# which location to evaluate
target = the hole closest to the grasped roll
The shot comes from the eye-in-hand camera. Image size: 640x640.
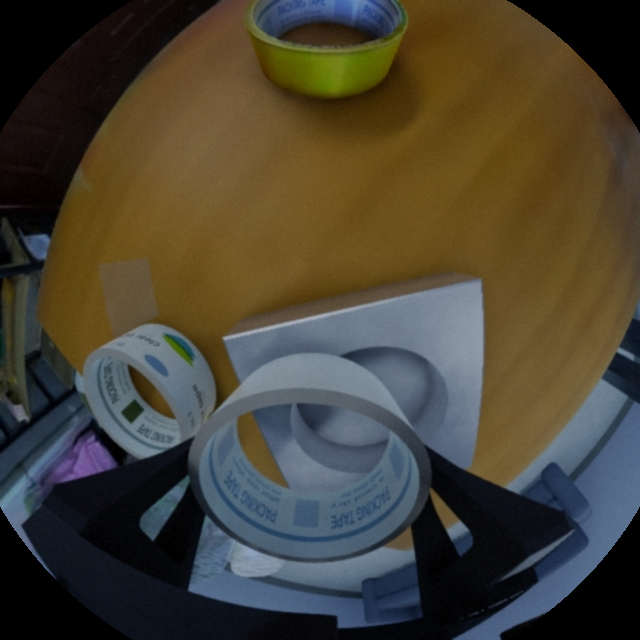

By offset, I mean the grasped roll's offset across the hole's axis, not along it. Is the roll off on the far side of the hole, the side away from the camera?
No
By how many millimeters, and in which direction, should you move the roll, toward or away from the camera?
7 mm away from the camera
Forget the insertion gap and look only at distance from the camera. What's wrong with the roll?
Too close to the camera.
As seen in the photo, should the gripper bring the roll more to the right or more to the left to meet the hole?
It should bring it more to the right.
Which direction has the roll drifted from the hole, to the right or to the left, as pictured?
It has drifted to the left.
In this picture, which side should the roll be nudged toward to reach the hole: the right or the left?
It should be nudged toward the right.
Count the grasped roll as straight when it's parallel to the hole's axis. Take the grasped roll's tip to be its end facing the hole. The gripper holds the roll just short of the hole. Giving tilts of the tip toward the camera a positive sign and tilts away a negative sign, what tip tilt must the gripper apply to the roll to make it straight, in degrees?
+11°
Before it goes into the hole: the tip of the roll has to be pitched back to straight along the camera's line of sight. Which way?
Toward the lens
